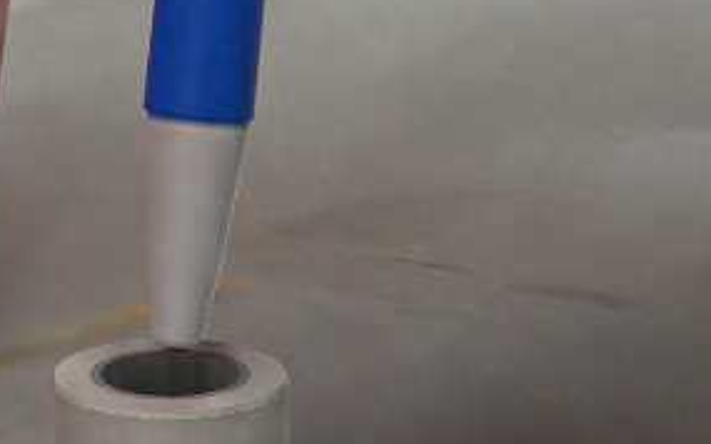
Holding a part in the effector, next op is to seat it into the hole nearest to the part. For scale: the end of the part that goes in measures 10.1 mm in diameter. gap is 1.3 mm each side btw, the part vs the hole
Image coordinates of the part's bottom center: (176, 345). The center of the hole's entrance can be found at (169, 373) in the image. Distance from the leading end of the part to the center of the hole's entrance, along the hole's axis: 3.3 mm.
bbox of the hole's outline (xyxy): [100, 352, 239, 396]
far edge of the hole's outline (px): (169, 351)
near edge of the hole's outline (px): (170, 396)
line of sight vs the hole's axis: 72°
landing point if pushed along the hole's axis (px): (177, 380)

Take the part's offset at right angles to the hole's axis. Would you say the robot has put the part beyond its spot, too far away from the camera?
No

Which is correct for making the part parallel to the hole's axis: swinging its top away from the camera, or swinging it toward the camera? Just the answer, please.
toward

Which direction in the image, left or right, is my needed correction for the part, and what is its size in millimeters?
Left, 0.7 mm

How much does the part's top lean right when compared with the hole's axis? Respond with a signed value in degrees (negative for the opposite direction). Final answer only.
+6

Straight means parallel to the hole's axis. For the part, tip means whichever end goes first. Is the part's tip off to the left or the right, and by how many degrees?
The left, 6°
